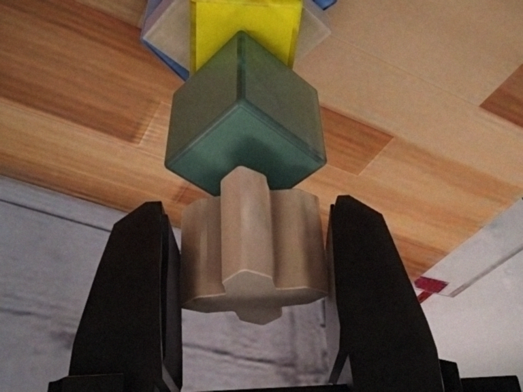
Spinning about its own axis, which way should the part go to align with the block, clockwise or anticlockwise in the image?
It should go clockwise.
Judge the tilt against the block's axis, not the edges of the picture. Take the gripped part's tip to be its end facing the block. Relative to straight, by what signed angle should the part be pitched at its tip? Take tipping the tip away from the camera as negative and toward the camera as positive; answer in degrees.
-11°
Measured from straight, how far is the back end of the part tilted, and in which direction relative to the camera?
11°, away from the camera
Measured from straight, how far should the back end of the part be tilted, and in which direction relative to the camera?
11°, toward the camera
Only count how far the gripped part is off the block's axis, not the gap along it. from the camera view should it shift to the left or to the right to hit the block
to the left
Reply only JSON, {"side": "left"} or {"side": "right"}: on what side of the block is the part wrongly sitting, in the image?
{"side": "right"}
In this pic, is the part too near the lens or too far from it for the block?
Too far
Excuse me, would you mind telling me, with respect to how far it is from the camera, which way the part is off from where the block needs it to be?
Too far from the camera
